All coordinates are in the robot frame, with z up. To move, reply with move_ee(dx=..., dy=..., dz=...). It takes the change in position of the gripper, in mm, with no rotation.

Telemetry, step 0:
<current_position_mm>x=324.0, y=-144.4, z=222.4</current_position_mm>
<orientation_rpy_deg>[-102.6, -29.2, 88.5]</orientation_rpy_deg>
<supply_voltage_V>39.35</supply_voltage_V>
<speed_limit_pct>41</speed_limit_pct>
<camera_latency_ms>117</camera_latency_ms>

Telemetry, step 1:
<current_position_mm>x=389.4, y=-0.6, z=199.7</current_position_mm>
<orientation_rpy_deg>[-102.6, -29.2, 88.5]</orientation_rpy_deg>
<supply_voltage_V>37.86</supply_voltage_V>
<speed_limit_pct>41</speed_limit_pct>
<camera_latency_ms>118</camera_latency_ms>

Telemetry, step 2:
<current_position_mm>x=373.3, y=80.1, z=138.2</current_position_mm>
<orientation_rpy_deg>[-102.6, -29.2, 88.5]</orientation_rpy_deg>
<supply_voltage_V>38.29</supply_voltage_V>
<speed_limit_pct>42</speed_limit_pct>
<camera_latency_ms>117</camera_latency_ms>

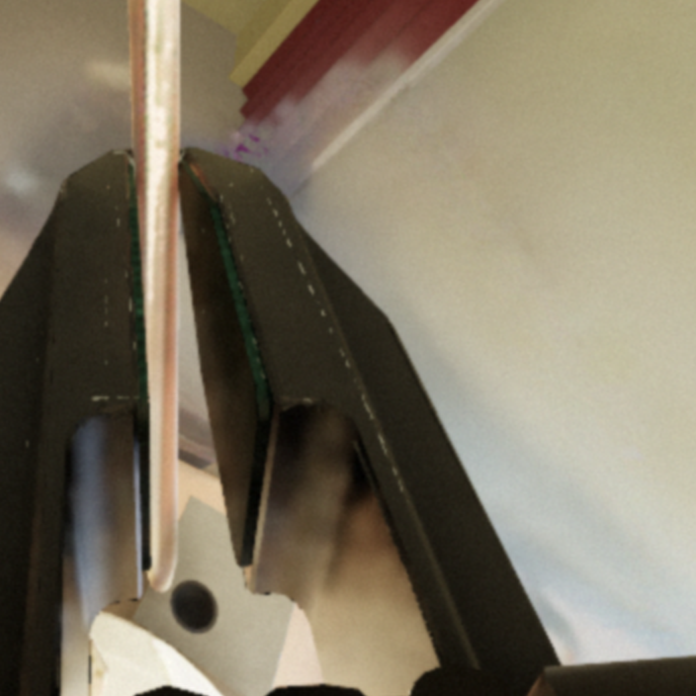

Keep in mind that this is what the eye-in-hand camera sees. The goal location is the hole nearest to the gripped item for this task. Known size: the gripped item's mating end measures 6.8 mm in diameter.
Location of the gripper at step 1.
x=389.4, y=-0.6, z=199.7
